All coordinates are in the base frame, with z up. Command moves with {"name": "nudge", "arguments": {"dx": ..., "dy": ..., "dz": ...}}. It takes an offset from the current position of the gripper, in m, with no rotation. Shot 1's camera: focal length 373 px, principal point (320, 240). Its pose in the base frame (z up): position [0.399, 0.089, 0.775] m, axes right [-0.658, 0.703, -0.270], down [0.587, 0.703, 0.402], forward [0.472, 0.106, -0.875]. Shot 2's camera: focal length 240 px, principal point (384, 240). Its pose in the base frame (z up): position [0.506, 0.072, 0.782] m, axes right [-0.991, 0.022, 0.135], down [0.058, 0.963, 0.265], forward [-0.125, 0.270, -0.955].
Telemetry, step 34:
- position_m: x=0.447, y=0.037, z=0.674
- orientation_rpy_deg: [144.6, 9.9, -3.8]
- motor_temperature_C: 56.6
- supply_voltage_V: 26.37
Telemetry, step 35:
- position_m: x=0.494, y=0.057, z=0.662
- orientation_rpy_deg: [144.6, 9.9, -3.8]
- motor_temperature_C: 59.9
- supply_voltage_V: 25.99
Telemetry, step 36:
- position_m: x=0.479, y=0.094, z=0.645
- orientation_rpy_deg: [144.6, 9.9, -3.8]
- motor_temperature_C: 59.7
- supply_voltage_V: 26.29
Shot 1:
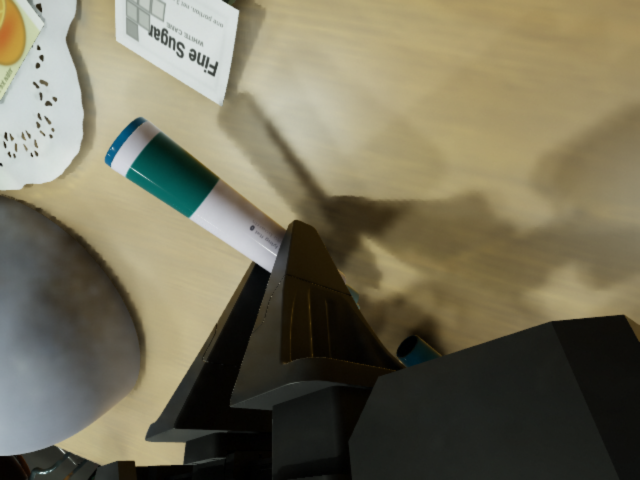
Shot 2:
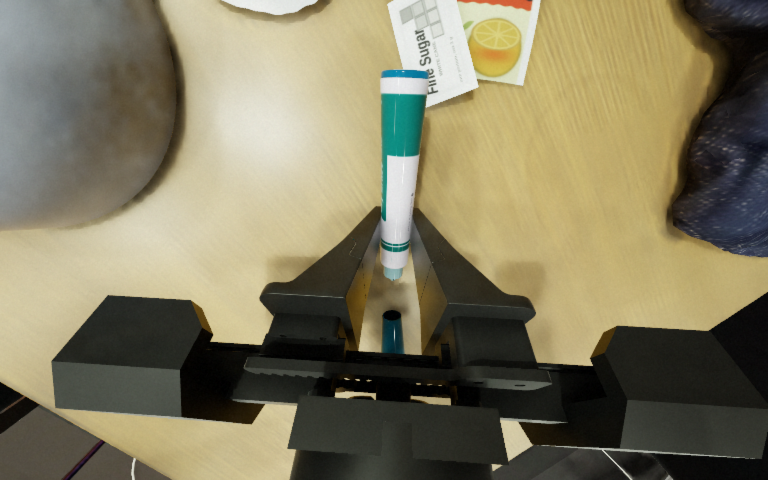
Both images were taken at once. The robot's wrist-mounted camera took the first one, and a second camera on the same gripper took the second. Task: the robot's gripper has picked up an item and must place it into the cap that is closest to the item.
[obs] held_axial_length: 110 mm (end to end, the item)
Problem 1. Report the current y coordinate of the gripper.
0.094 m
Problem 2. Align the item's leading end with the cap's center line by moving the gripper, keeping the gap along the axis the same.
{"name": "nudge", "arguments": {"dx": 0.000, "dy": 0.000, "dz": -0.006}}
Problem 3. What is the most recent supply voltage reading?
26.29 V
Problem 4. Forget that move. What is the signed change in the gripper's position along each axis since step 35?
x=-0.015, y=0.037, z=-0.017
